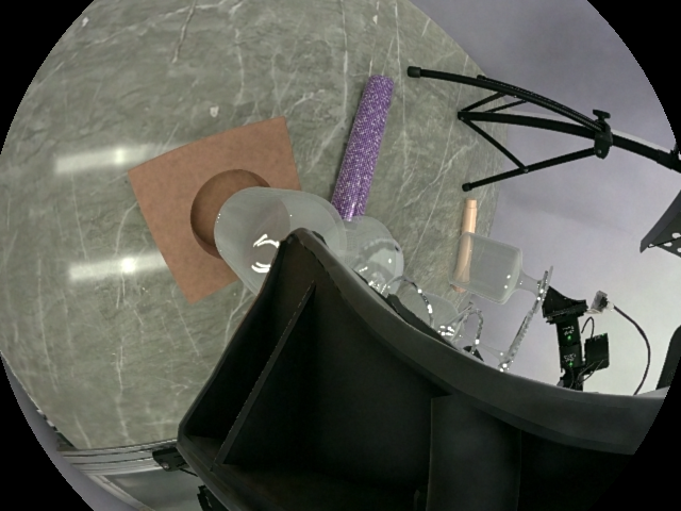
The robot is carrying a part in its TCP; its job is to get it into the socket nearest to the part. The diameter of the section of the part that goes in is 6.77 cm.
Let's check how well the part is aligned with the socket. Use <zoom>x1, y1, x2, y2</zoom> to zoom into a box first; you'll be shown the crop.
<zoom>120, 140, 340, 360</zoom>
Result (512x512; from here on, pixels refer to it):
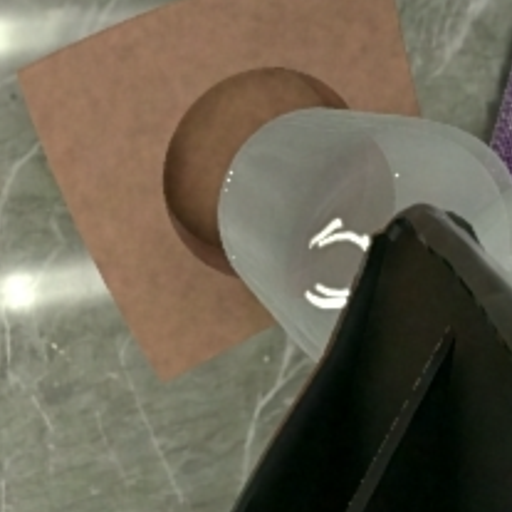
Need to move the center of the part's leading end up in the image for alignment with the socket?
Yes
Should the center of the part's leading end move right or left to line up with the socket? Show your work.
Leading end at (314, 208), socket at (269, 177)
Gap along the axis ≈ 3.6 mm
Pushed straight in, it lands at (311, 206)
Its miss has a component of 38.3 px right
Scale that way ≈ 2.85 px/mm
Offset = 38.3 / 2.85 = 13.4 mm
=> Left
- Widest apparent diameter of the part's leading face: 200 px
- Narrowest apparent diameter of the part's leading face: 177 px
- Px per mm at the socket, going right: 2.9
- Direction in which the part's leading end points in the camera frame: [-0.65, -0.27, 0.71]
